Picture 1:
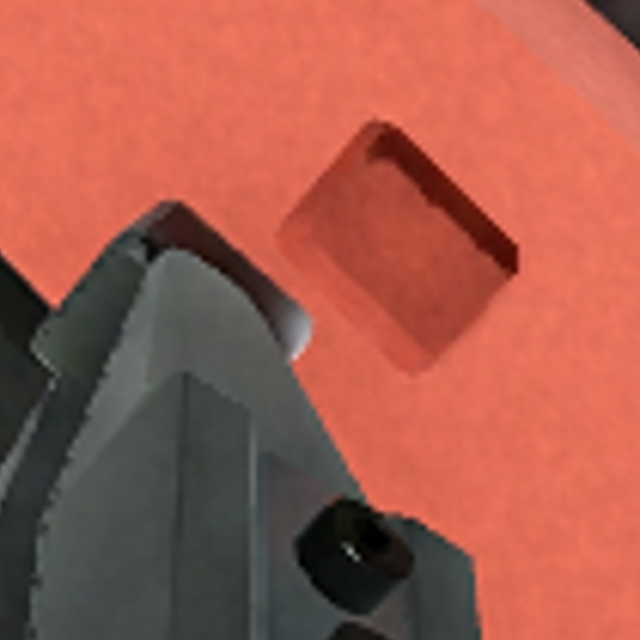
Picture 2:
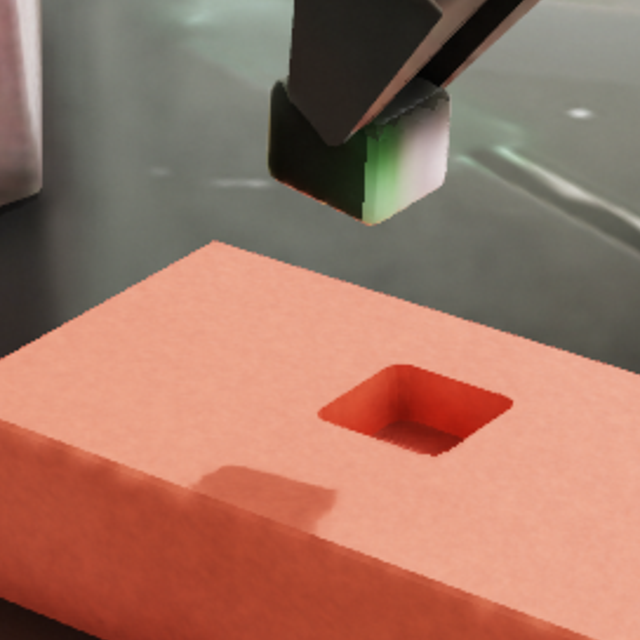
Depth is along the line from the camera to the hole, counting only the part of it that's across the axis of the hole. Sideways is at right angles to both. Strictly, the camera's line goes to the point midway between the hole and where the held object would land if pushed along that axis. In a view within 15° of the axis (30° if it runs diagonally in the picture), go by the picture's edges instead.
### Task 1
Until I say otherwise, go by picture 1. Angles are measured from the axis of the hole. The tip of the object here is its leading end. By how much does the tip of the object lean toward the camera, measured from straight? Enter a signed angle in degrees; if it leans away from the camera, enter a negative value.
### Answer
-2.9°

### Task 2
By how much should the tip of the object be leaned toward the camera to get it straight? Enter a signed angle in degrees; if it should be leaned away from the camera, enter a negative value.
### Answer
2.9°

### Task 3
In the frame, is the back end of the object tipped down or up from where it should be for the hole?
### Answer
down

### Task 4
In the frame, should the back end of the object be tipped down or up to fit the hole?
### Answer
up

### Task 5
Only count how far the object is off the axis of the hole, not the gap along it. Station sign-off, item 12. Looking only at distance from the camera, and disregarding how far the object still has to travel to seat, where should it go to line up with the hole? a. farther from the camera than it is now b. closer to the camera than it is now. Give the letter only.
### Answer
b
